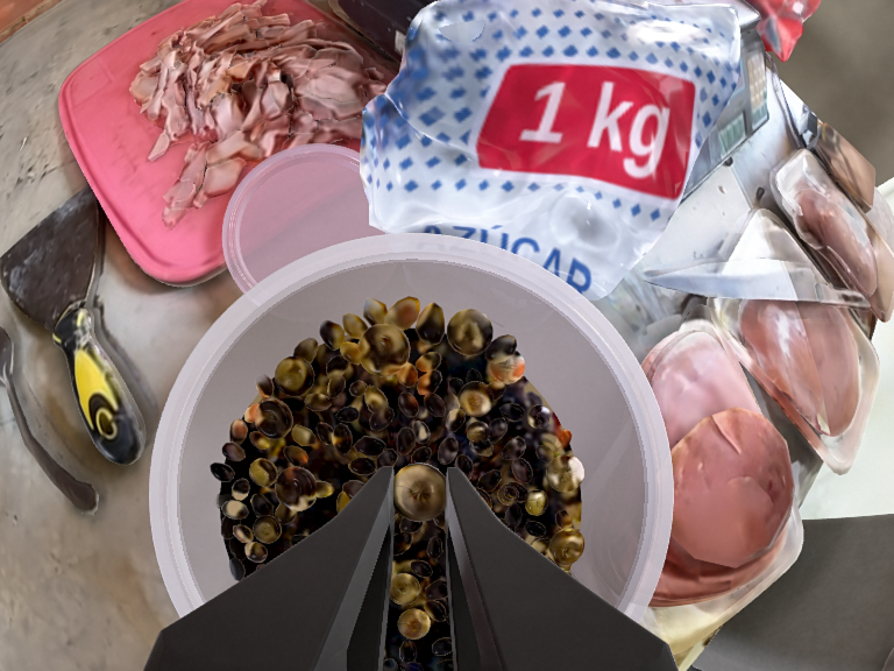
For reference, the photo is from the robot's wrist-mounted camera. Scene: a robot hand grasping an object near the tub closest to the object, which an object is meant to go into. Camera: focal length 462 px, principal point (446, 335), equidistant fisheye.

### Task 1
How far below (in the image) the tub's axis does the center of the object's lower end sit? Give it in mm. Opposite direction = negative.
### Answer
-1
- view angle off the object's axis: 16.4°
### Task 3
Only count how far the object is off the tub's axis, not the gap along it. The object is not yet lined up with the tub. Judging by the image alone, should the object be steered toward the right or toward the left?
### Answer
Toward the right
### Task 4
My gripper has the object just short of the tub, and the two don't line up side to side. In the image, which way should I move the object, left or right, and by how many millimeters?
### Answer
Right, 4 mm
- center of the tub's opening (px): (421, 496)
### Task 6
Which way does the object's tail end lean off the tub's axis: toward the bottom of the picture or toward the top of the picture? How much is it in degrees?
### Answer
up, 14.3°
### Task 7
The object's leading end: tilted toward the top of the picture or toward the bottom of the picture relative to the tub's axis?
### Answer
down
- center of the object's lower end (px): (417, 495)
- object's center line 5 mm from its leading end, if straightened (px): (419, 495)
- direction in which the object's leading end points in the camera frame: [-0.22, 0.54, 0.81]
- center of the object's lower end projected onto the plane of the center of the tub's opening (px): (410, 493)
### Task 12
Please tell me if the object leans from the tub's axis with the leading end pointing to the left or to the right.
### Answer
left
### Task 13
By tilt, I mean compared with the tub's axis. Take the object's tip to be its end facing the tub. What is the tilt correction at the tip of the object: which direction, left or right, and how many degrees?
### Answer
Right, 5.3°
